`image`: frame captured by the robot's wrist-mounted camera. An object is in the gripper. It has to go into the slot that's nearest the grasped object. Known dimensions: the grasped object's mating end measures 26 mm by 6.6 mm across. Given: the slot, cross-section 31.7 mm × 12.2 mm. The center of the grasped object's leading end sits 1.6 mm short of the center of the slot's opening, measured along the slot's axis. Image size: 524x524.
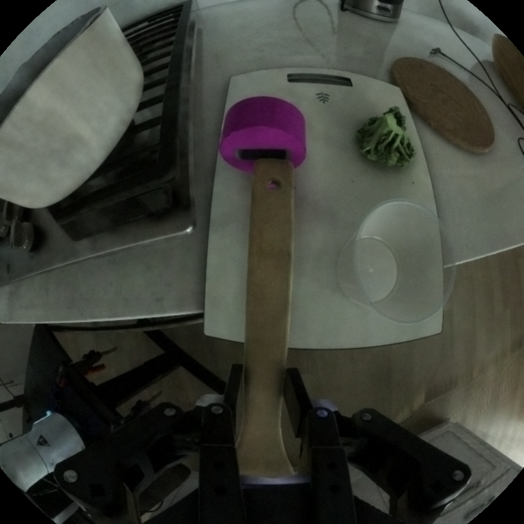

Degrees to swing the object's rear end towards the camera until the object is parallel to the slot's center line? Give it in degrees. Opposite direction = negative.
0

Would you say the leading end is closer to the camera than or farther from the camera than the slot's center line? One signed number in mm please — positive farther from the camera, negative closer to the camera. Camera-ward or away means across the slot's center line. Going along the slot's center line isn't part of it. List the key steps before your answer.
Leading end at x=274, y=160, slot at x=262, y=154
Gap along the axis ≈ 1.6 mm
Pushed straight in, it lands at x=274, y=158
Its miss has a component of 2.8 px farther from the camera
Scale that way ≈ 0.82 px/mm
Offset = 2.8 / 0.82 = 3.4 mm
Answer: +3.4

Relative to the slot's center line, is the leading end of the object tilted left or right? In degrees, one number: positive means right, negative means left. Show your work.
Leading end at x=274, y=160
50 mm back along its center line: x=271, y=233
If it were straight, that would be at x=269, y=233
The difference has a component of 1.6 px right
At about 1.71 px/mm, that's 1.6 / 1.71 = 0.9 mm
Its rear end leans asin(0.9 / 50) = 1° that way, so its leading end points left
Answer: -1
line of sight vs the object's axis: 57 degrees
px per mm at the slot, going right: 1.6
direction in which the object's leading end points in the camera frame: [0.05, -0.99, 0.13]
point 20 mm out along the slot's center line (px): x=260, y=181
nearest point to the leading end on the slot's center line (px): x=262, y=156
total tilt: 1 degree
